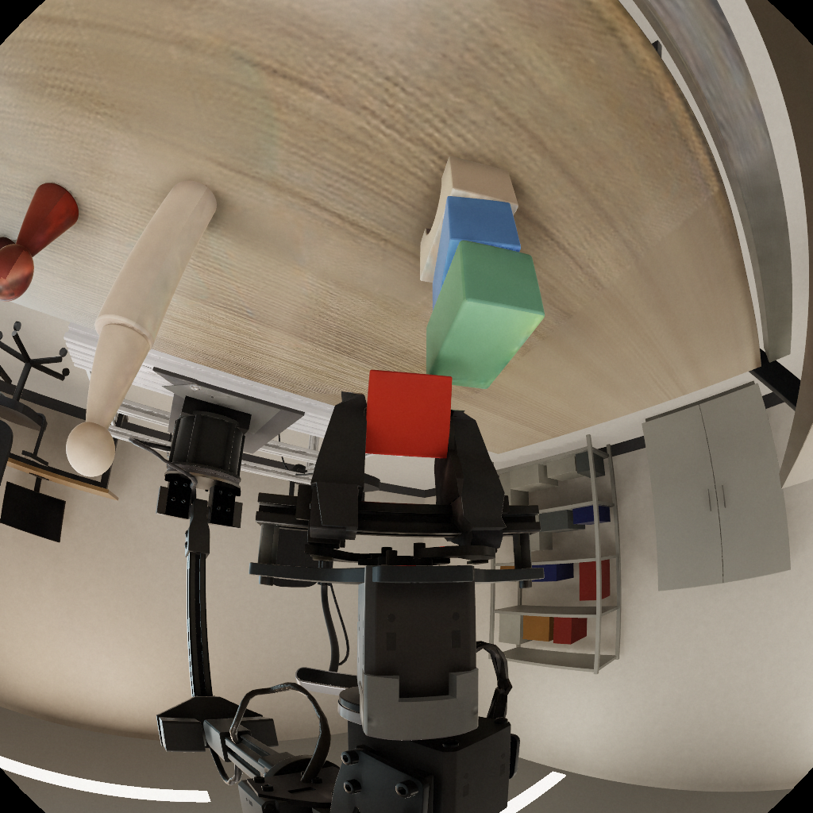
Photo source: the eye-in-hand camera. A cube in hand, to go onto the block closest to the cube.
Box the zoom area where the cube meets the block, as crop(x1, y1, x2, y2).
crop(160, 150, 580, 570)
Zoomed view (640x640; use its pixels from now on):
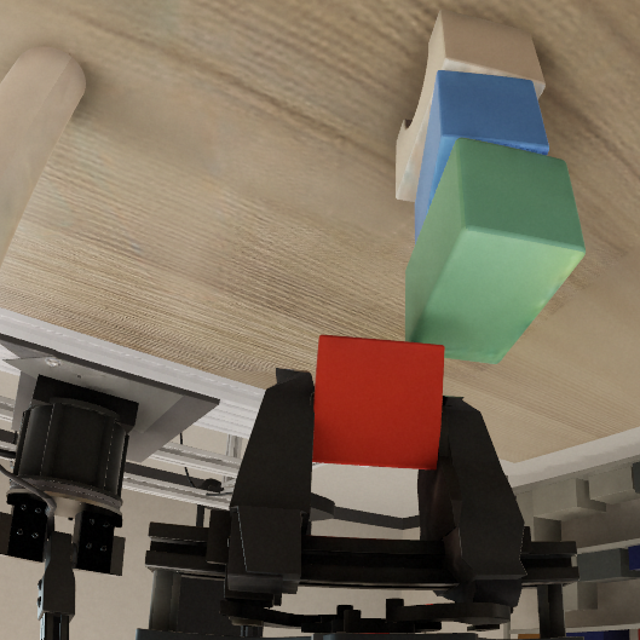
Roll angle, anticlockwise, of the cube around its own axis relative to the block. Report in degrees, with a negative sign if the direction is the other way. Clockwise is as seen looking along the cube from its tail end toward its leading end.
2
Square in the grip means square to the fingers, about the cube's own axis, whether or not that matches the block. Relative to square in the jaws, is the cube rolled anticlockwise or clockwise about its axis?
anticlockwise
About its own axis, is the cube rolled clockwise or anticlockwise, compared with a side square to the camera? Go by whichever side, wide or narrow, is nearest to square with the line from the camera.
clockwise
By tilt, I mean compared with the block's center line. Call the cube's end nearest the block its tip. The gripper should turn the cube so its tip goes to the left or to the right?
So the tip goes to the left.
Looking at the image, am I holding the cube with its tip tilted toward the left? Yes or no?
No
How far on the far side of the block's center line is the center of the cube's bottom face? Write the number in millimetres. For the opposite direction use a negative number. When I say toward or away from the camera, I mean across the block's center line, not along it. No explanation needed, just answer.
9.1
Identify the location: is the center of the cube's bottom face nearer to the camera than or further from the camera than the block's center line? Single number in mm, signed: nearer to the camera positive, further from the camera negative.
-9.1
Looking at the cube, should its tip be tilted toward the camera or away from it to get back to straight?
away
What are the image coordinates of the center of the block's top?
[485, 311]
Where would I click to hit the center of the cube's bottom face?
[375, 350]
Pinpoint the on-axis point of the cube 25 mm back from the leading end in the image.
[369, 447]
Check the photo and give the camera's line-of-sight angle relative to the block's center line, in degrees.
59 deg
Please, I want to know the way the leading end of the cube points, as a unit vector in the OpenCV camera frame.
[0.06, -0.99, 0.13]
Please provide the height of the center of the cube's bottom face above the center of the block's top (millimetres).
6.2 mm
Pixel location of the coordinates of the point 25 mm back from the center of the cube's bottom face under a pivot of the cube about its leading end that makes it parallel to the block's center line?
[372, 442]
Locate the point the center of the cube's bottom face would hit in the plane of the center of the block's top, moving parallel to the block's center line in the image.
[376, 329]
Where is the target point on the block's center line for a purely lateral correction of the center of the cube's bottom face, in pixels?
[486, 332]
